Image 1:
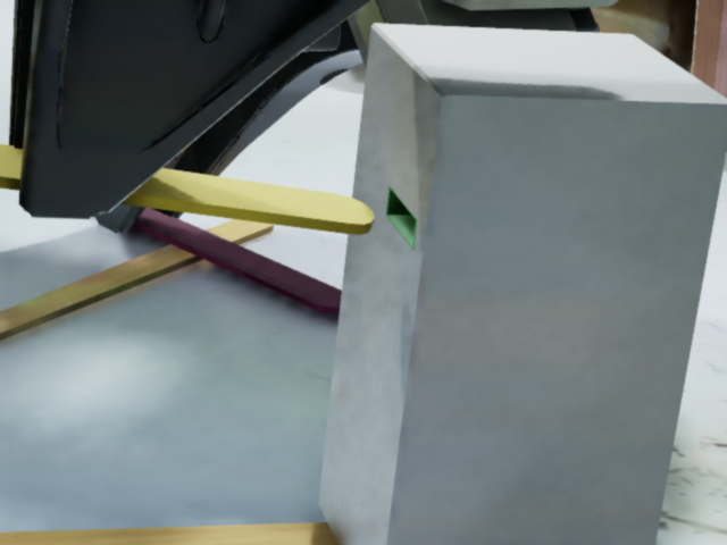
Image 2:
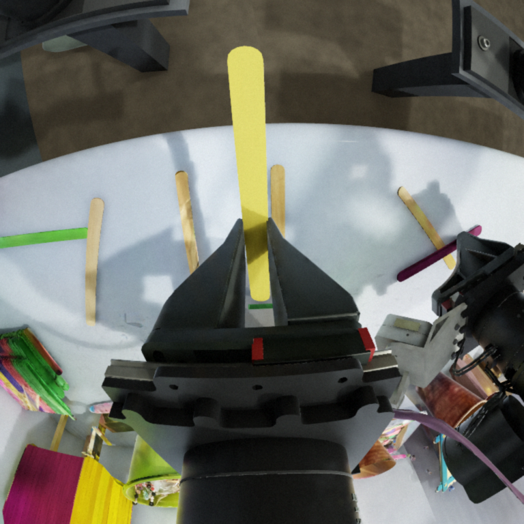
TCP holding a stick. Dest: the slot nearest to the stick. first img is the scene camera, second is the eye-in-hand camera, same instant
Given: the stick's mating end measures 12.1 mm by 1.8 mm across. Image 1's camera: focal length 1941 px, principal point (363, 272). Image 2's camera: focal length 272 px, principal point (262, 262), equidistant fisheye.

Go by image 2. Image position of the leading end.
(261, 300)
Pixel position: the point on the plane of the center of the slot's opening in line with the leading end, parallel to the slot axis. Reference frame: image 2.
(261, 306)
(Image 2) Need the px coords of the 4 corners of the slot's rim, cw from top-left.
(249, 304), (272, 303), (273, 308), (249, 309)
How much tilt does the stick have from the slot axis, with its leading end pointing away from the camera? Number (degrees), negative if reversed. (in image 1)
+4
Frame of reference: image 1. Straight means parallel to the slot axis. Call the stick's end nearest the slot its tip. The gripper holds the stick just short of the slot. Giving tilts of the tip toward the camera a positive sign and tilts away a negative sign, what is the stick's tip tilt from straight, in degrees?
-4°
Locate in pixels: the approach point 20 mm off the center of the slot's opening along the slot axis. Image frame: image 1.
(277, 215)
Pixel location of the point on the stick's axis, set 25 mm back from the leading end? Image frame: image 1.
(219, 196)
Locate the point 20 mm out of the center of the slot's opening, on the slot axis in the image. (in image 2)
(260, 280)
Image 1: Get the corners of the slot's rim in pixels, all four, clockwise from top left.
(390, 188), (415, 220), (412, 247), (387, 214)
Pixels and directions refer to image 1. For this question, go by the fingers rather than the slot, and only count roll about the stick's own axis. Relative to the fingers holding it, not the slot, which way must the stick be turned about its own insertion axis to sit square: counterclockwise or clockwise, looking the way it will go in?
Counterclockwise
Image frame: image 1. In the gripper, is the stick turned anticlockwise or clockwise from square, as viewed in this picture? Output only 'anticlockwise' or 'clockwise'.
clockwise
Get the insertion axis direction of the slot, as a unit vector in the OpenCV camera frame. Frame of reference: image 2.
[0.03, 0.88, 0.48]
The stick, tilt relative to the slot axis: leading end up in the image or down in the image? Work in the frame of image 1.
Down
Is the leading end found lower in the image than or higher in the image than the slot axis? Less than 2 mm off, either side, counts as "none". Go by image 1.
none
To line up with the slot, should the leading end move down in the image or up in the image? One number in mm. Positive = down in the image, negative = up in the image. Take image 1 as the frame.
-0.1
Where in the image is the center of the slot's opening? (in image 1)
(401, 217)
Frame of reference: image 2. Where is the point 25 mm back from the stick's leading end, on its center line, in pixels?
(258, 268)
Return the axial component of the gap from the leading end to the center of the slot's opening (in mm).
4.8
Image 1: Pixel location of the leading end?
(371, 217)
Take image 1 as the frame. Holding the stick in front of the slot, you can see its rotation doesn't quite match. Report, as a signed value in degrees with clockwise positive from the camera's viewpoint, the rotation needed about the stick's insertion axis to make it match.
-4 degrees
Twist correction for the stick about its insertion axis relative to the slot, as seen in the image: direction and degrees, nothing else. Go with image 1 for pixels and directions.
counterclockwise 4°
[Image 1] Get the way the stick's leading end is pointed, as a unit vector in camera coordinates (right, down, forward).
[0.93, 0.12, 0.34]
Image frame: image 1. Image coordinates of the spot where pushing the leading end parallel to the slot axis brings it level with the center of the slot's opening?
(401, 217)
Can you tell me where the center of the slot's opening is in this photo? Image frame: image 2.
(261, 306)
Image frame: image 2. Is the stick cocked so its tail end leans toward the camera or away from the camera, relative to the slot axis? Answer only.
Toward
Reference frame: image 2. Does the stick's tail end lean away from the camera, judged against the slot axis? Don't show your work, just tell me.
No
